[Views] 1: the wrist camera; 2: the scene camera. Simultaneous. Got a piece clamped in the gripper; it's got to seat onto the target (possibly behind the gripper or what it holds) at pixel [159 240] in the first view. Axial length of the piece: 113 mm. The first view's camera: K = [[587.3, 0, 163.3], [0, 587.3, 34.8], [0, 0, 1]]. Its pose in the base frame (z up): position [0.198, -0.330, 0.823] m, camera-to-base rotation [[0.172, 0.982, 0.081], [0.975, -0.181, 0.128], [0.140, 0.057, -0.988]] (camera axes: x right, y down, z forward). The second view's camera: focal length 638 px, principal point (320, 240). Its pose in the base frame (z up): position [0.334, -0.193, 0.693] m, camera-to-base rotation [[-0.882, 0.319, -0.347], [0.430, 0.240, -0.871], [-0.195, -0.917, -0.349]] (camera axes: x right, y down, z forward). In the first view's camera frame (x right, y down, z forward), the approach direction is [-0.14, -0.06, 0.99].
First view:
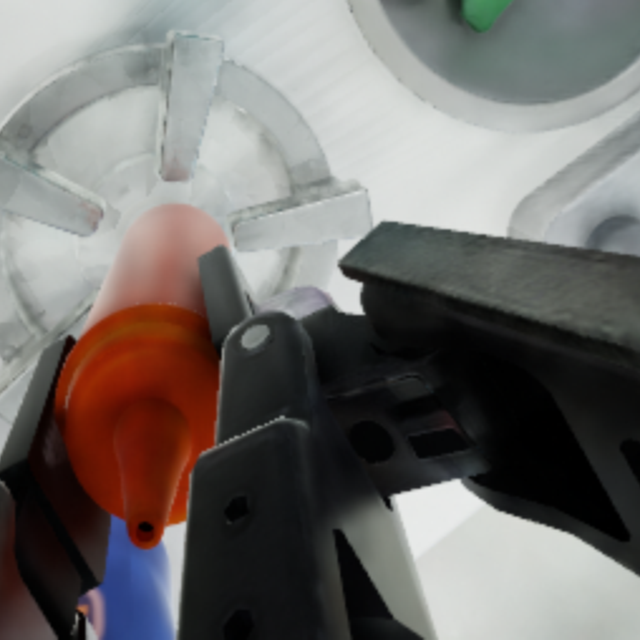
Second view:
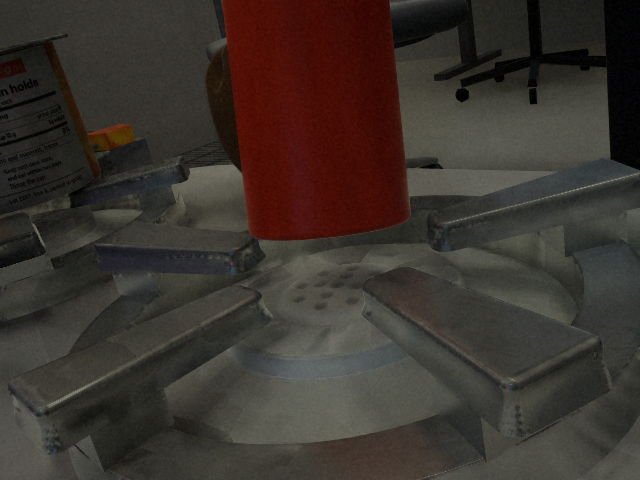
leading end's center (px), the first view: (175, 259)
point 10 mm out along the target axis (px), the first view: (163, 252)
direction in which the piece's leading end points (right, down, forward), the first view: [0.05, 0.08, 1.00]
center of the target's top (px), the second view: (339, 283)
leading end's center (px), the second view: (330, 227)
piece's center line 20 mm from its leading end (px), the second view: (320, 136)
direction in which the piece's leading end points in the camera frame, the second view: [0.11, 0.98, 0.14]
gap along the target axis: 15.1 mm
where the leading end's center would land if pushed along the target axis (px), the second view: (342, 288)
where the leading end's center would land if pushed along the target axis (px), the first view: (168, 240)
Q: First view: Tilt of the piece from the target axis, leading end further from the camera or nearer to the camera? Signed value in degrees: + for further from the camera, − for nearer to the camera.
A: 11.1
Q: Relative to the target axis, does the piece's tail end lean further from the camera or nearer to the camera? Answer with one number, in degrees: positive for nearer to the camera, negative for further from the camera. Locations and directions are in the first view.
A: 11.1
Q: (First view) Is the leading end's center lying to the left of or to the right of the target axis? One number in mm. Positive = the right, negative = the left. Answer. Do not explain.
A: 2.8
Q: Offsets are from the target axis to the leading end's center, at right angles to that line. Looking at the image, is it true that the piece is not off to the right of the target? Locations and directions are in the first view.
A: No
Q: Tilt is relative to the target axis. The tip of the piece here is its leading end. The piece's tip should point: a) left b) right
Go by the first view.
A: a
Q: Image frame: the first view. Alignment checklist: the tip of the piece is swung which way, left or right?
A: right
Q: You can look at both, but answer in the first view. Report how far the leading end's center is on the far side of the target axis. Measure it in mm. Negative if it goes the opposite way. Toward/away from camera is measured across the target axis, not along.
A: 1.2
